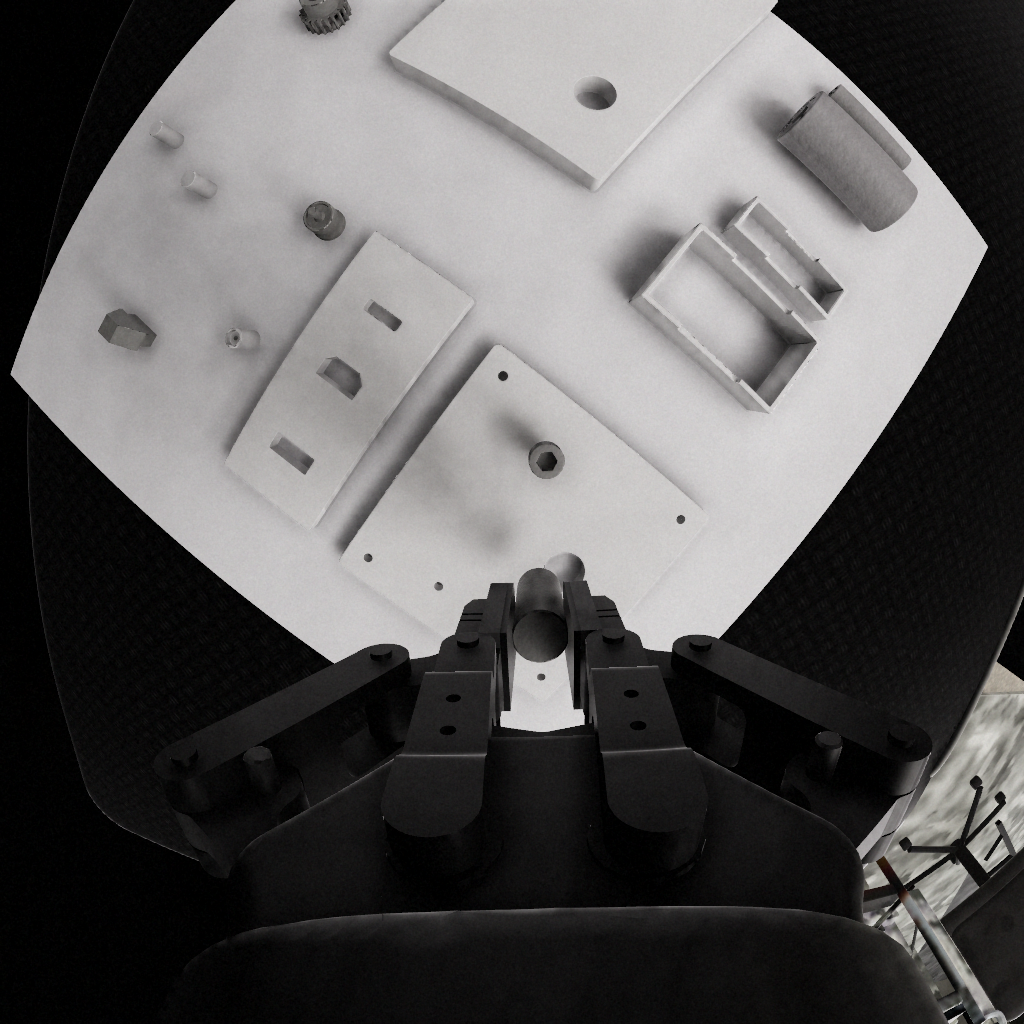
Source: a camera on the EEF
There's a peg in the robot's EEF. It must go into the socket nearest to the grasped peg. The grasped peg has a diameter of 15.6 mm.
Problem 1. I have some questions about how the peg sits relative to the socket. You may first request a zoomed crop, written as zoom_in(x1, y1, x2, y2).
zoom_in(400, 510, 620, 730)
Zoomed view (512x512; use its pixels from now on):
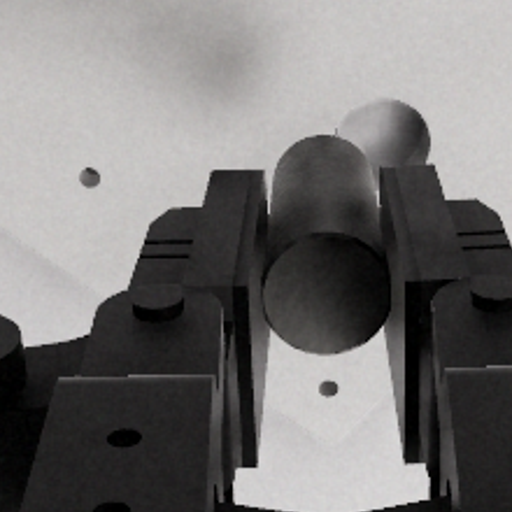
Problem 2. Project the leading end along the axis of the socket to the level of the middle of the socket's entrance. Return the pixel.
(317, 134)
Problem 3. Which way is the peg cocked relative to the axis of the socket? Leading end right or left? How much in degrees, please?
right, 1.0 degrees
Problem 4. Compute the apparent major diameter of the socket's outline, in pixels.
97 px
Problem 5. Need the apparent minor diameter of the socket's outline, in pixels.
90 px
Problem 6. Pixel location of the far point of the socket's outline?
(389, 189)
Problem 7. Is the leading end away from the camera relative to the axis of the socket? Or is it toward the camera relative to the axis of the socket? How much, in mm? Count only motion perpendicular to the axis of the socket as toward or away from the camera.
toward, 4.3 mm
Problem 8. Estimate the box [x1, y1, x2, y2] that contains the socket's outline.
[332, 98, 429, 189]
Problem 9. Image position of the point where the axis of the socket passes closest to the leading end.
(394, 194)
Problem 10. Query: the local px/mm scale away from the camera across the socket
5.4
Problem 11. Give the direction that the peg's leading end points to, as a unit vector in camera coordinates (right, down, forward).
[0.04, -0.13, 0.99]
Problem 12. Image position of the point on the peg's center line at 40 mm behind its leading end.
(325, 270)
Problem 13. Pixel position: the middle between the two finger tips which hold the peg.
(325, 260)
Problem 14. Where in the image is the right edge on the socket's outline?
(429, 135)
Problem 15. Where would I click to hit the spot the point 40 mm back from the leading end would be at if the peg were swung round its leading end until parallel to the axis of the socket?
(338, 305)
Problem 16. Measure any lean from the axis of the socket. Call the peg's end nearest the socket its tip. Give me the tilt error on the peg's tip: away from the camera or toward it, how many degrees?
Away from the camera, 7.4°
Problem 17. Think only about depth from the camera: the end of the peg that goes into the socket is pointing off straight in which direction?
Away from the camera
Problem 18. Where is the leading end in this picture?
(323, 182)
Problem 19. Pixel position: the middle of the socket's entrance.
(381, 145)
